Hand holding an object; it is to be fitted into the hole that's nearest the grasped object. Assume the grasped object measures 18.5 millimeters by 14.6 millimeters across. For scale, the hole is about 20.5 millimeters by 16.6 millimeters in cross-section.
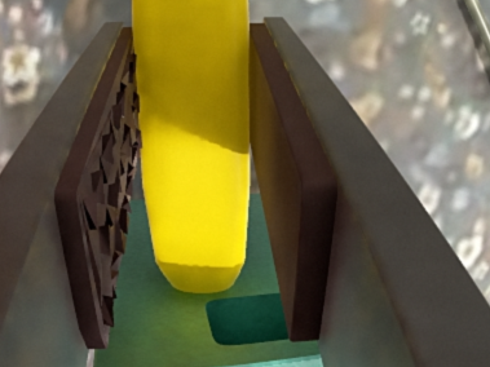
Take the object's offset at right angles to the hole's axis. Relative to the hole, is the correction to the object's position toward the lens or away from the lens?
Toward the lens
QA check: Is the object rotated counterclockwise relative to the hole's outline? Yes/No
No
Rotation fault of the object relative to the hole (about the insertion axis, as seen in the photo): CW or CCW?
CW
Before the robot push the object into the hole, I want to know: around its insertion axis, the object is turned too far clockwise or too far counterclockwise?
Too far clockwise
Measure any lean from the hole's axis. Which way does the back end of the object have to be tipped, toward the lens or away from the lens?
Away from the lens
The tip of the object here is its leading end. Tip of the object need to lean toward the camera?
Yes
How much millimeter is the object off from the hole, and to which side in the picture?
11.7 mm to the left
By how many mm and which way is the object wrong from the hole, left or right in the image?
11.7 mm left
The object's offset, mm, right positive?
-11.7 mm
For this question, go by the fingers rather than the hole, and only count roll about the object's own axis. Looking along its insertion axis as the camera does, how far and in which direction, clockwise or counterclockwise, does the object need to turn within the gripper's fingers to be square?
It needs to turn 5° counterclockwise in the fingers.
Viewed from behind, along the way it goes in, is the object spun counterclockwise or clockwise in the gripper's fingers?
clockwise
